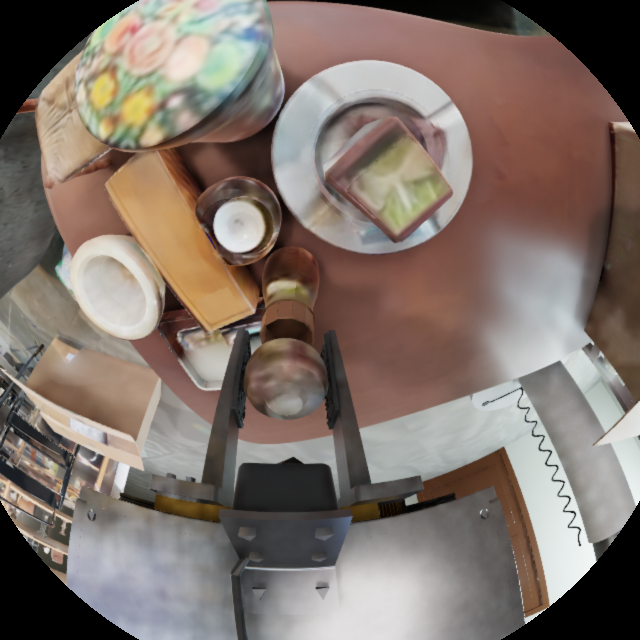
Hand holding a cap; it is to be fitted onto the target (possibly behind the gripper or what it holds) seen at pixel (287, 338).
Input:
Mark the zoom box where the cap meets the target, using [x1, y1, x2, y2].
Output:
[170, 280, 360, 470]
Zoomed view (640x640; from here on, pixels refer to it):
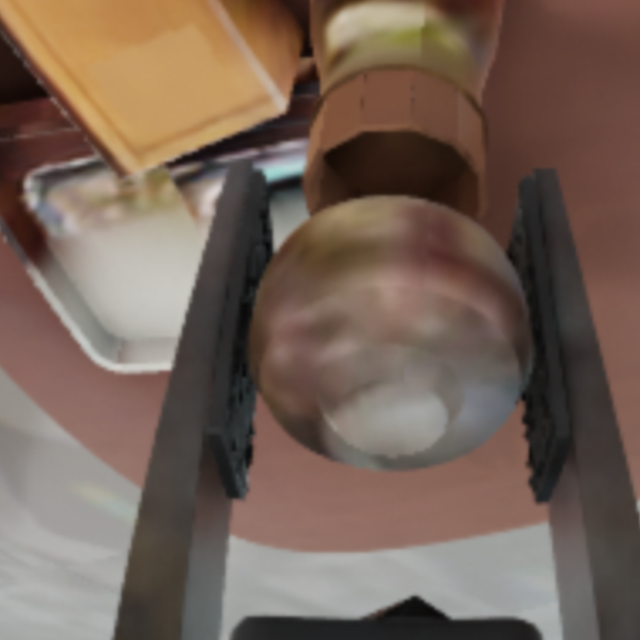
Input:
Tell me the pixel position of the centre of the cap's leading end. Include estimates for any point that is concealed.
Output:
(390, 302)
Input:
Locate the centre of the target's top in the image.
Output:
(395, 196)
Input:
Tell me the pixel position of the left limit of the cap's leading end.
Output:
(263, 296)
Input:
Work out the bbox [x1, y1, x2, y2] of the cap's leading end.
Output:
[264, 194, 517, 391]
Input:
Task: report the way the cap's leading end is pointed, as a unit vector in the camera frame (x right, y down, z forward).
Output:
[-0.10, -0.46, 0.88]
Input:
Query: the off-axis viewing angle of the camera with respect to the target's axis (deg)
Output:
43
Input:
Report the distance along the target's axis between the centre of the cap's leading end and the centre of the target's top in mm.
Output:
33.5 mm
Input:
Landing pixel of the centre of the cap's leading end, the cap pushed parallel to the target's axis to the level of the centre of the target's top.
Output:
(396, 166)
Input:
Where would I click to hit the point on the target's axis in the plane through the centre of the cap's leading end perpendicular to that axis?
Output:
(389, 331)
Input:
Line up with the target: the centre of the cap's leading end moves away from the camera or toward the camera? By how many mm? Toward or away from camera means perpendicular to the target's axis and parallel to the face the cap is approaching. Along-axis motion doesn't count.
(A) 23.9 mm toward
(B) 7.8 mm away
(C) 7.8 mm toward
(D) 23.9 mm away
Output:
B
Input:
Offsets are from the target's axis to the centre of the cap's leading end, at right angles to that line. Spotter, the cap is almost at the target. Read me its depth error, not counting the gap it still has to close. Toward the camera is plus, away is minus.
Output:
+7.8 mm
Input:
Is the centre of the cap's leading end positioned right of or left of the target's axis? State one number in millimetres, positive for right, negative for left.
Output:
0.0
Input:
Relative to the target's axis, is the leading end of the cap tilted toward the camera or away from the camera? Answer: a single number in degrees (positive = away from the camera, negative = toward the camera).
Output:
+11
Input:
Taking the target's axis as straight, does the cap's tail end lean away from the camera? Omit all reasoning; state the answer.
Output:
No
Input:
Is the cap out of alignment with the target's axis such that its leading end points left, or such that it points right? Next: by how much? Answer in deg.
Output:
1° left
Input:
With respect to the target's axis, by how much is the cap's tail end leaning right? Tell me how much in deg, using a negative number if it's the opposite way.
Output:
+1
